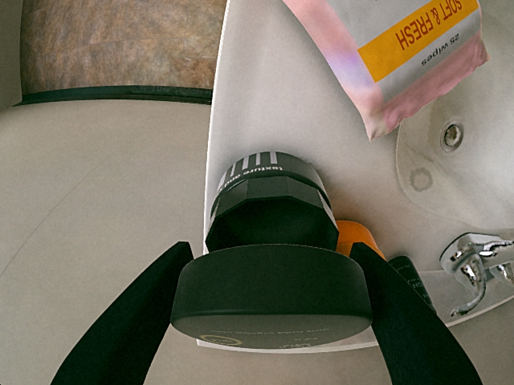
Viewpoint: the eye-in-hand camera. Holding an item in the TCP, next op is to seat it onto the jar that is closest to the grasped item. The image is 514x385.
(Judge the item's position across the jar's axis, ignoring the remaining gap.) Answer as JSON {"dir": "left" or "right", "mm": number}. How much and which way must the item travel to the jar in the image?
{"dir": "right", "mm": 1}
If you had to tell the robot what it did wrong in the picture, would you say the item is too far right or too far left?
I'd say it's too far left.
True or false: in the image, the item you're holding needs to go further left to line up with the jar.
False
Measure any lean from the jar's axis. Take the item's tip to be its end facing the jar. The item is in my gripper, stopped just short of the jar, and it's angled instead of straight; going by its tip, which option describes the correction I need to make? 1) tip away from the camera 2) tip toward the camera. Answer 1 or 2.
1
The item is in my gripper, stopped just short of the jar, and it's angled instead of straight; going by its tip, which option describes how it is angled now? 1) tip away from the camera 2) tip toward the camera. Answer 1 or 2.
2
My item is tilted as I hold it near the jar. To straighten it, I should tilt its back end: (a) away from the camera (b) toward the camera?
b
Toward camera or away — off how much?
3 mm toward the camera.
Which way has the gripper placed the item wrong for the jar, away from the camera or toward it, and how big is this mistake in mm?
Toward the camera, 3 mm.
